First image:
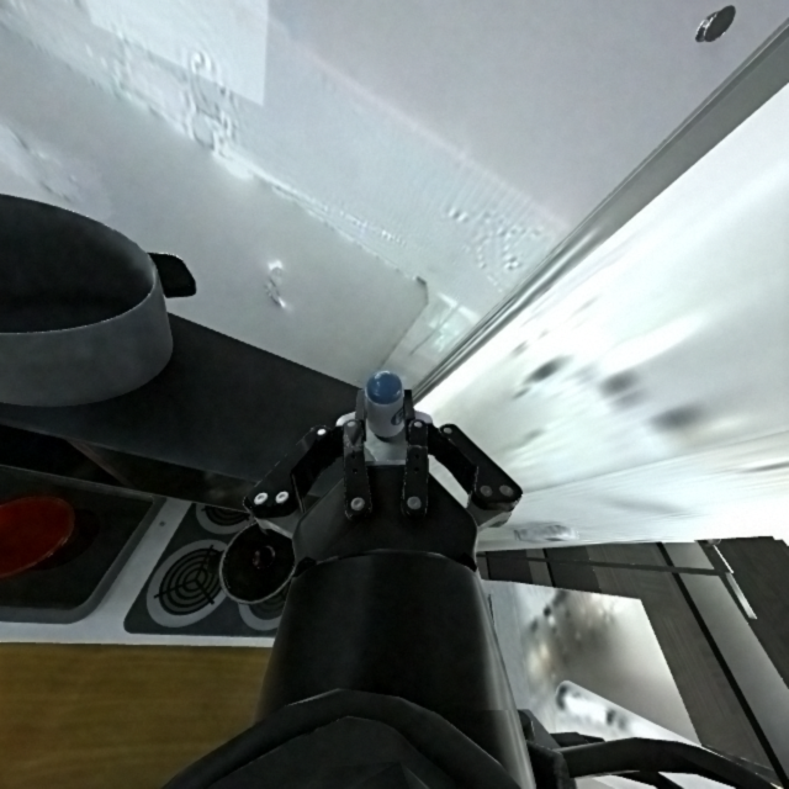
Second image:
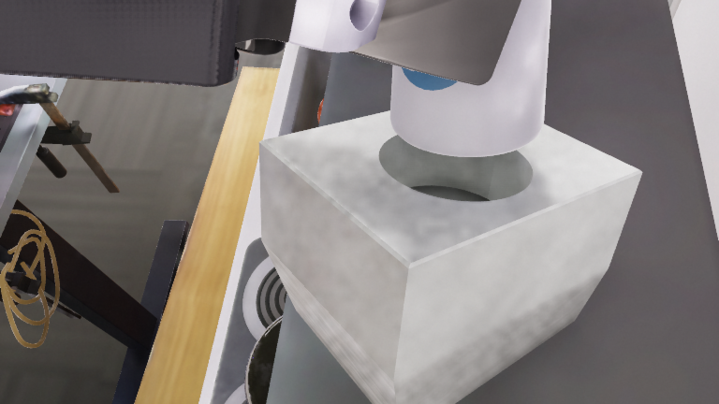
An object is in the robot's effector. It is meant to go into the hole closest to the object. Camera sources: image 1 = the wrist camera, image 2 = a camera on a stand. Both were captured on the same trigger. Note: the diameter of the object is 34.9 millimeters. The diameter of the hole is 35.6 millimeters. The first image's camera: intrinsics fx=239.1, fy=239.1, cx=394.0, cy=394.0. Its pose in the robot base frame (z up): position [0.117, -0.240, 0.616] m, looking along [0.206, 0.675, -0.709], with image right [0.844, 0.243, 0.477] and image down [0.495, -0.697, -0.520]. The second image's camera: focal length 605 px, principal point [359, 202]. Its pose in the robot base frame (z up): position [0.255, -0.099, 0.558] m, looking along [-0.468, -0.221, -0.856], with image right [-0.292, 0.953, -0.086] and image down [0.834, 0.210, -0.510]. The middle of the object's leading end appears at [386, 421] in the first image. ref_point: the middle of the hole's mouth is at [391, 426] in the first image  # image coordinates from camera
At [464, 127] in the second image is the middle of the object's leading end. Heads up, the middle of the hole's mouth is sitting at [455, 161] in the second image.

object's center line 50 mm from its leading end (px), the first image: [384, 386]
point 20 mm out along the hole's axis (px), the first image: [391, 413]
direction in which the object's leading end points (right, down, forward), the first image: [0.00, 0.62, 0.79]
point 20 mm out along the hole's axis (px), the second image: [468, 78]
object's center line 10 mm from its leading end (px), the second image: [467, 87]
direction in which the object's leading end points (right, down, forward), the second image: [0.04, 0.86, 0.51]
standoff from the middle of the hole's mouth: 6.3 mm
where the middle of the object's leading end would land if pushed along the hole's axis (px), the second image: [460, 151]
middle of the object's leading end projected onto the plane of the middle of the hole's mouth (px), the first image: [386, 425]
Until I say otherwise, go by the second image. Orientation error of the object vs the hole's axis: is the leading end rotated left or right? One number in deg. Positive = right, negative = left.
+5.9
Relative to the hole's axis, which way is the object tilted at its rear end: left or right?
left
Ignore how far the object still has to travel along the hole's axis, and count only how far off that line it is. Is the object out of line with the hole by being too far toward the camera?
No
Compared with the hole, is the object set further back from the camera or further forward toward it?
Further back
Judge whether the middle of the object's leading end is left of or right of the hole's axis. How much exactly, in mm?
right, 0.9 mm
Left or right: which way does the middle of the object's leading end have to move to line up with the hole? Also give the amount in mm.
left, 0.9 mm
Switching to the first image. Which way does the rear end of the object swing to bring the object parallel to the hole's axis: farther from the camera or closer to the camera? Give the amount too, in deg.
farther, 5.8°
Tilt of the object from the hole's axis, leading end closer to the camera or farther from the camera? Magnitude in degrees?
farther, 5.8°
